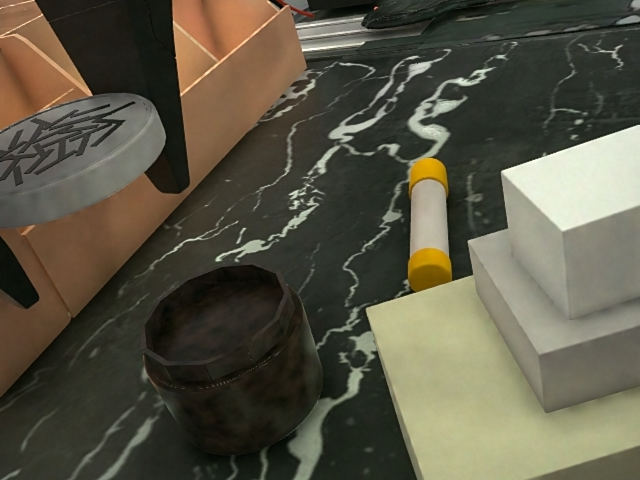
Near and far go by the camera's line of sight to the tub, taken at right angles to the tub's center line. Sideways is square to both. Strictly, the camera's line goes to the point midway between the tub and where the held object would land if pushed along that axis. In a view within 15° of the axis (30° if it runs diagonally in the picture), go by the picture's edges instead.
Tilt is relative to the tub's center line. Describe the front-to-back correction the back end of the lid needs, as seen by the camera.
Leaning away from the camera

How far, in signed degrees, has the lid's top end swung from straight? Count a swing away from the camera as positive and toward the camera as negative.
-3°

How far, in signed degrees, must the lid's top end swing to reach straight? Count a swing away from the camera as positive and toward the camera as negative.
+3°

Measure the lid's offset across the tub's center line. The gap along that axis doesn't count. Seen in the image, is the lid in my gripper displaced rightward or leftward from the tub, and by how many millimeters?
Leftward, 16.5 mm

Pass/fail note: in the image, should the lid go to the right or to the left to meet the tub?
To the right

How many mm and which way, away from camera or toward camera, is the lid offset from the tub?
9.2 mm away from the camera.
